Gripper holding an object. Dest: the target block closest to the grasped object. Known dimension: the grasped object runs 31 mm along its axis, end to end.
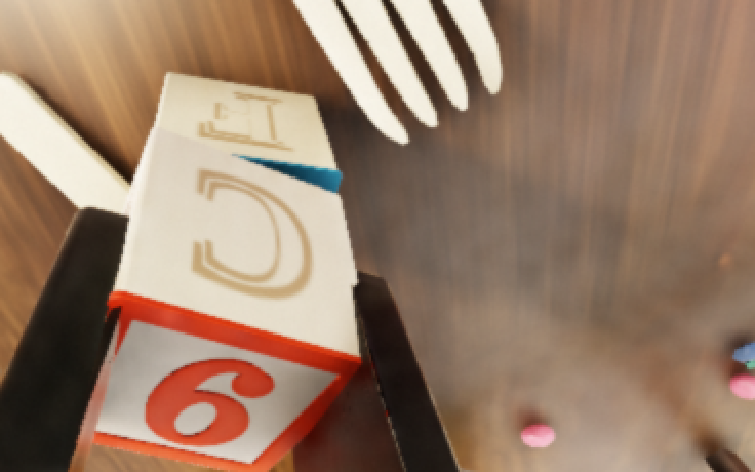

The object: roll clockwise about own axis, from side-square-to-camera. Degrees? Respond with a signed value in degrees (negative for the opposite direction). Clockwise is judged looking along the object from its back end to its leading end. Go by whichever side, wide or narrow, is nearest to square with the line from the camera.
17.0

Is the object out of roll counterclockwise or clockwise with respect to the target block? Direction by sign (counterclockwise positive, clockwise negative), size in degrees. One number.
-12.9

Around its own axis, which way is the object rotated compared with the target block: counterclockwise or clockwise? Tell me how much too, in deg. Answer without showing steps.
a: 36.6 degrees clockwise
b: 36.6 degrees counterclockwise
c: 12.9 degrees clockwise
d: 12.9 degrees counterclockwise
c

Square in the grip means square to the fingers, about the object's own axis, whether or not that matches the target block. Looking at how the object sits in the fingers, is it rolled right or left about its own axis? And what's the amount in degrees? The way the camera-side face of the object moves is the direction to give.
Right, 5.8 degrees

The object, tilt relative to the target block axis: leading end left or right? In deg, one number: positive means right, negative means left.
2.4

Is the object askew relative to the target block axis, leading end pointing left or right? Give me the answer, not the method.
Right

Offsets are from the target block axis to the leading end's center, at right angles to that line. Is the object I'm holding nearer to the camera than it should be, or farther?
It's nearer than it should be.

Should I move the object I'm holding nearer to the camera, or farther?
I should move it farther.

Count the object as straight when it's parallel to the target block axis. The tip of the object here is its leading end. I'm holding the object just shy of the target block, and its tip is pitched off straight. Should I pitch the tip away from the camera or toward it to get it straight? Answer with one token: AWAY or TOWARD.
AWAY

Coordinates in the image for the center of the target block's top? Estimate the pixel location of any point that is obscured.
(231, 236)

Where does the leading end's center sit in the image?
(213, 233)

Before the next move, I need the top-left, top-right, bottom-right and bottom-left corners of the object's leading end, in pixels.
(153, 122), (342, 193), (258, 315), (101, 267)

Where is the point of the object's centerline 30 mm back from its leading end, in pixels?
(197, 401)

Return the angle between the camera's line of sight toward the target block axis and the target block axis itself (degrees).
34.3 degrees

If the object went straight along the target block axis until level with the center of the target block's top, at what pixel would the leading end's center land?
(214, 224)
